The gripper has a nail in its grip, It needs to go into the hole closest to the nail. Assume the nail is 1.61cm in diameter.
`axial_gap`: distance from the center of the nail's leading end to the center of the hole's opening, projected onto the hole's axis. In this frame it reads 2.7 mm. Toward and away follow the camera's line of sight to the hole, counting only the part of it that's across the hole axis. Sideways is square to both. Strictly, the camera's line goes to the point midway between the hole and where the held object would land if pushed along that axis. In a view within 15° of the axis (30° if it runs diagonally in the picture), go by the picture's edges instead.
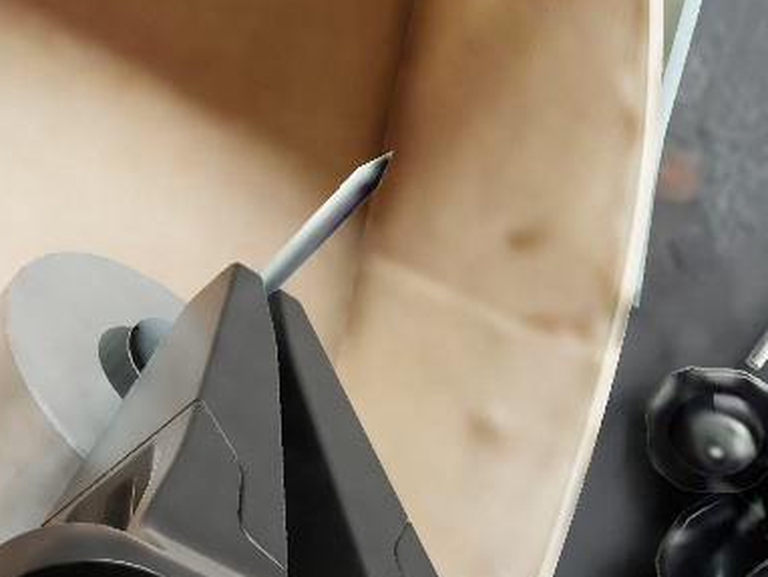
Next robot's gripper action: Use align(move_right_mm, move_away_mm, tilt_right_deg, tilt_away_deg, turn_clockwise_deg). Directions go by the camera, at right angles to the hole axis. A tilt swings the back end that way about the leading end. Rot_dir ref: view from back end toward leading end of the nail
align(-1.7, 0.2, 0, -1, 0)
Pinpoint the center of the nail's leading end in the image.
[175, 374]
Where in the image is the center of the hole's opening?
[153, 378]
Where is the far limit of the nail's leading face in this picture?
[196, 352]
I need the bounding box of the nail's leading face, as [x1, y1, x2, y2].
[123, 326, 226, 425]
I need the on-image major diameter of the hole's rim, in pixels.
135
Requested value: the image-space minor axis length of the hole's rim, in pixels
71
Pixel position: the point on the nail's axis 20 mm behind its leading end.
[275, 269]
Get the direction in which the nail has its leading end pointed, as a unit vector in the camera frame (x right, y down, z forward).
[-0.61, 0.68, 0.40]
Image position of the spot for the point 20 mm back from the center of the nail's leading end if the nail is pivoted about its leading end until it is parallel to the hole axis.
[275, 270]
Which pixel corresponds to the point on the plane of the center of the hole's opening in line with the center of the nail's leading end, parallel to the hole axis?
[162, 388]
